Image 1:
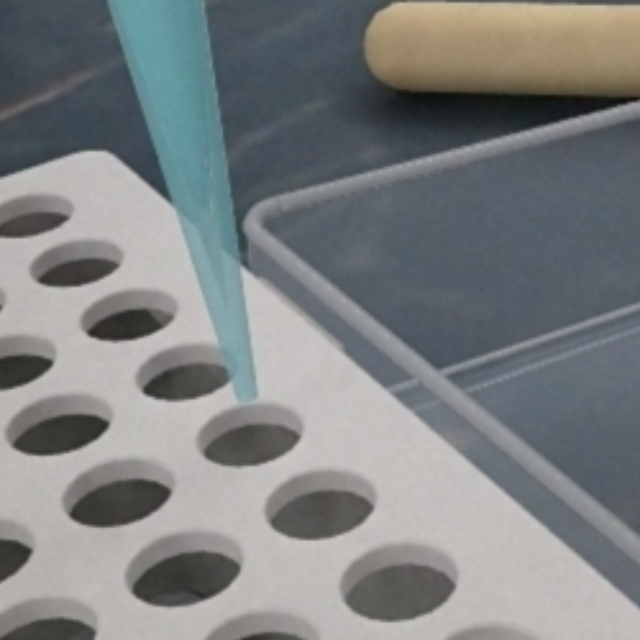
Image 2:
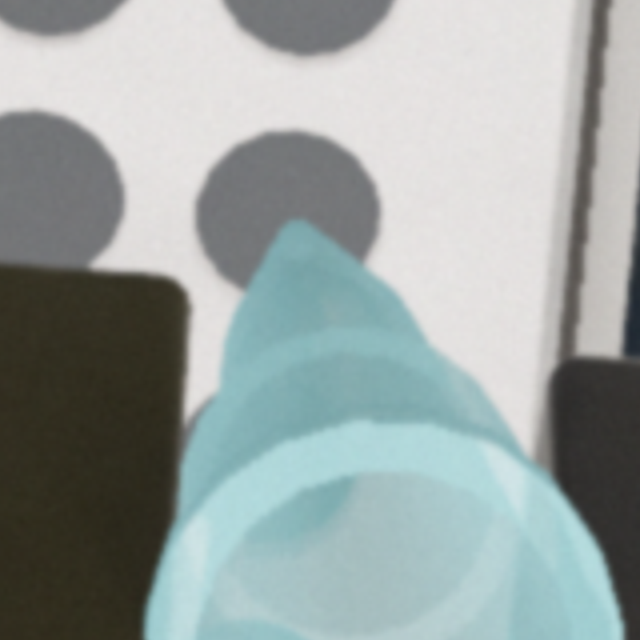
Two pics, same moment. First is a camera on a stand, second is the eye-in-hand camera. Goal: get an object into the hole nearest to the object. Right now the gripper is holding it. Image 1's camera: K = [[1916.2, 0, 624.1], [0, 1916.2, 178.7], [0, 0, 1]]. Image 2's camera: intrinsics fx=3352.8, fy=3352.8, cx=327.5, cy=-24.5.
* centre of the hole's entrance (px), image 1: (250, 433)
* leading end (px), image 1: (247, 397)
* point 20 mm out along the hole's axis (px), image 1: (213, 201)
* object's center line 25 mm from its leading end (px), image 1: (174, 83)
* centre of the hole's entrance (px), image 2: (288, 223)
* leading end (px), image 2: (298, 240)
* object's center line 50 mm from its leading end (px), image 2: (346, 466)
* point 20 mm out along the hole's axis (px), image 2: (300, 364)
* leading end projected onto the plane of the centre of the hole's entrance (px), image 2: (296, 221)
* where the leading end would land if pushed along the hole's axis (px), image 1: (252, 430)
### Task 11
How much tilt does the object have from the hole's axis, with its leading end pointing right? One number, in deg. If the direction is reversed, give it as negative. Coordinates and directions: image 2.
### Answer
0
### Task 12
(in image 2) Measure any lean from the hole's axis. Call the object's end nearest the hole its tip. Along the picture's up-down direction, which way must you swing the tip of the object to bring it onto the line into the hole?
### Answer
Upward
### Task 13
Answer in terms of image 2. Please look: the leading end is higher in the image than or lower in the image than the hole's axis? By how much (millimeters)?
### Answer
higher, 0.1 mm
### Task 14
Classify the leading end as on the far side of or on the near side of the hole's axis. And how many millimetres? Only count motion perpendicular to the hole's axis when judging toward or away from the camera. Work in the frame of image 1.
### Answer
far side, 0.2 mm
